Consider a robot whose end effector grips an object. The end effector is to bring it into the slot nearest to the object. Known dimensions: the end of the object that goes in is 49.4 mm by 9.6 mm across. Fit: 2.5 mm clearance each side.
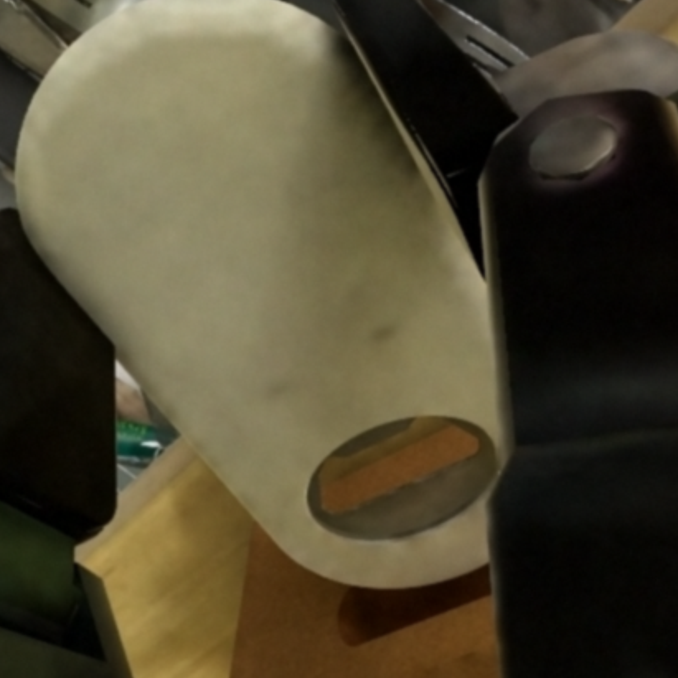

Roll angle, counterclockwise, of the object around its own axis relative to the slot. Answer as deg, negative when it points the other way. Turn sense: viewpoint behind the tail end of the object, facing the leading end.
4

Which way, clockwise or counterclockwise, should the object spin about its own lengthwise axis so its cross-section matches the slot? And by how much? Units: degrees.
Clockwise, 4°

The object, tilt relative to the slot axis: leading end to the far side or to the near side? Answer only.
Far side

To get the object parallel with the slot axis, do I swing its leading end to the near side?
Yes

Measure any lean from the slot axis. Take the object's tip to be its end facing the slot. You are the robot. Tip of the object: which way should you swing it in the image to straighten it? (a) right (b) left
a

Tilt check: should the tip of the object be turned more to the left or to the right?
right

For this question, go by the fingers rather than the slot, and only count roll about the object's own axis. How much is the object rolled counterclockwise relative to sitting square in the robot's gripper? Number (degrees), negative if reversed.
0

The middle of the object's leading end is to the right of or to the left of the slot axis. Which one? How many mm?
0 mm

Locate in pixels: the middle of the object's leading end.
(462, 561)

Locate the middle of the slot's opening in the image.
(466, 568)

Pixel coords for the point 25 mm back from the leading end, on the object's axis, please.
(402, 472)

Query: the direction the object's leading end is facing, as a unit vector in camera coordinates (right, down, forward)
[0.51, 0.74, 0.44]

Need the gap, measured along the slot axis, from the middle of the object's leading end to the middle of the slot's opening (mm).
2 mm

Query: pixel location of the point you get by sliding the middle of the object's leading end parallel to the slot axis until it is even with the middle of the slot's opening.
(467, 568)
